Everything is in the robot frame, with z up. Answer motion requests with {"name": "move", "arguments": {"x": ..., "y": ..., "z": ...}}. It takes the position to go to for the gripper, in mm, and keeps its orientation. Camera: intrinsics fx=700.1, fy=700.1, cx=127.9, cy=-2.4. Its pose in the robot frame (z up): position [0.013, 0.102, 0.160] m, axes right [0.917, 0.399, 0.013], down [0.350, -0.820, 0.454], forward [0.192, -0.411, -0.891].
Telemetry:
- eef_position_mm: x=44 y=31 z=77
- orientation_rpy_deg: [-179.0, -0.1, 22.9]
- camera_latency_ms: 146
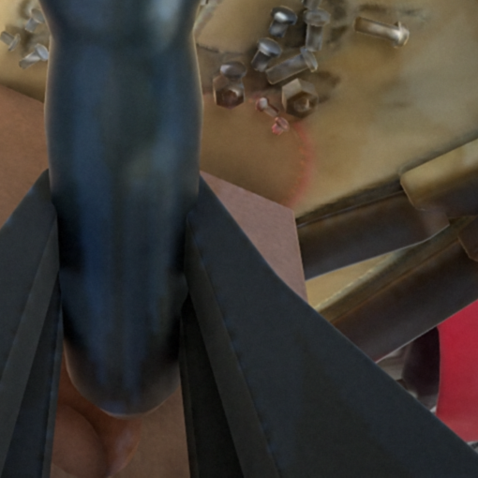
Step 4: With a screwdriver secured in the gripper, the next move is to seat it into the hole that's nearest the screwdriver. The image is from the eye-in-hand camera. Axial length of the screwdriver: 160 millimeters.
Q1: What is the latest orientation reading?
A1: [-179.0, -0.1, 22.9]
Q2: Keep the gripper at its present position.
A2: {"name": "move", "arguments": {"x": 44, "y": 31, "z": 77}}
